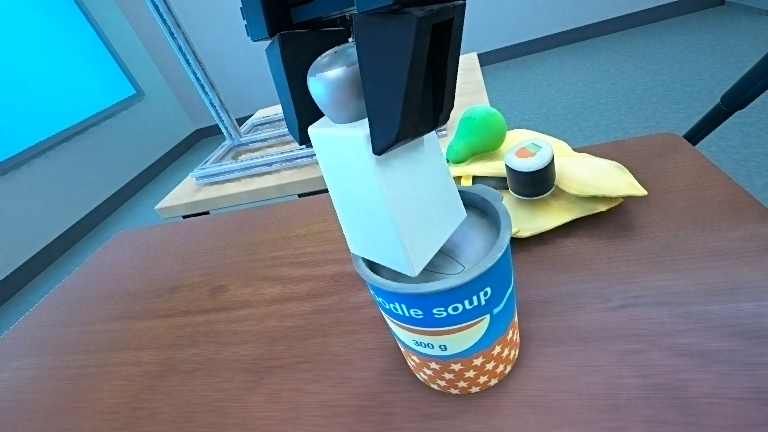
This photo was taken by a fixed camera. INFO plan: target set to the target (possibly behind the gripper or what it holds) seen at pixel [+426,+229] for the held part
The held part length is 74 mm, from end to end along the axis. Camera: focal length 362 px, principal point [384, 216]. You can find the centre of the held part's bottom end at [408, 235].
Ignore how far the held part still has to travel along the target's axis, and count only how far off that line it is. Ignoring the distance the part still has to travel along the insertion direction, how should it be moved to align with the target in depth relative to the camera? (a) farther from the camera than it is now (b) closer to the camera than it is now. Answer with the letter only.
a
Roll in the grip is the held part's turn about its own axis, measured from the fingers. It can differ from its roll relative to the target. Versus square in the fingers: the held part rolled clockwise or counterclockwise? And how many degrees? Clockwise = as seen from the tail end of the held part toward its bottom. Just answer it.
0°
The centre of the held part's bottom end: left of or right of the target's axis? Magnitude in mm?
left, 7.8 mm
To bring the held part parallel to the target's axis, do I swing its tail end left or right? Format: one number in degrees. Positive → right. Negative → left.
+1
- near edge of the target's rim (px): [443, 278]
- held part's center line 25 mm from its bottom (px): [389, 184]
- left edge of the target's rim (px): [359, 249]
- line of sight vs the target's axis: 52°
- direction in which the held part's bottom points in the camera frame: [0.31, 0.77, 0.56]
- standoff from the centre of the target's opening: 2.3 mm
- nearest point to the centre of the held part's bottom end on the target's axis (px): [425, 225]
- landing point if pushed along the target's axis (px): [409, 239]
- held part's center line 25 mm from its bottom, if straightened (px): [391, 183]
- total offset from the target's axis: 8.4 mm
